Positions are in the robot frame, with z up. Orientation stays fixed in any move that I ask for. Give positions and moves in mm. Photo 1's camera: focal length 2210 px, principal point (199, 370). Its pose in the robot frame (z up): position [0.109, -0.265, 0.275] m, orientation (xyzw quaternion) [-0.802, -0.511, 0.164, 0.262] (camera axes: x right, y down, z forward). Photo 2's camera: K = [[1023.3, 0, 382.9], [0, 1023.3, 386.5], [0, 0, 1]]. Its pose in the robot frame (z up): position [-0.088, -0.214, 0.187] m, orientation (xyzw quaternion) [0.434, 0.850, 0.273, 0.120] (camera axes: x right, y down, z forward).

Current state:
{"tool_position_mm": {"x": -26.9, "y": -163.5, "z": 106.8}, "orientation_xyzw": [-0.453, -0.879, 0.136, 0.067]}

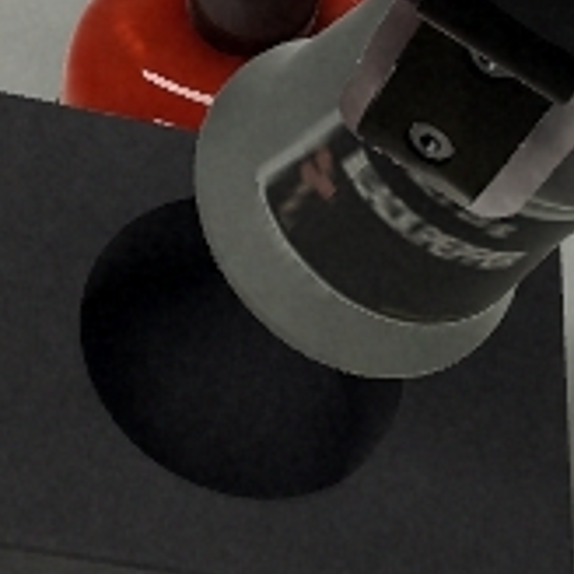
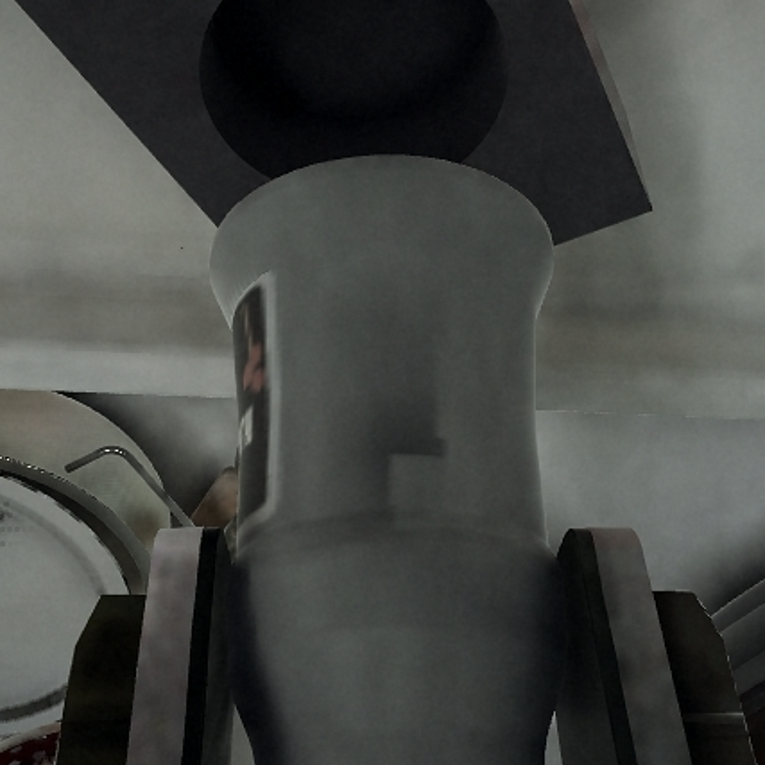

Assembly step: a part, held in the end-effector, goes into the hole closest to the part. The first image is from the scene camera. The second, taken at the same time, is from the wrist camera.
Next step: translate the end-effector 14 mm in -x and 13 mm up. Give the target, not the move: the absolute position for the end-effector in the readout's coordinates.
{"x": -40.9, "y": -163.5, "z": 119.8}

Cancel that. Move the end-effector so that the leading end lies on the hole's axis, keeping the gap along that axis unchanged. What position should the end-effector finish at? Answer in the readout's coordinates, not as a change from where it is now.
{"x": -26.9, "y": -167.0, "z": 107.5}
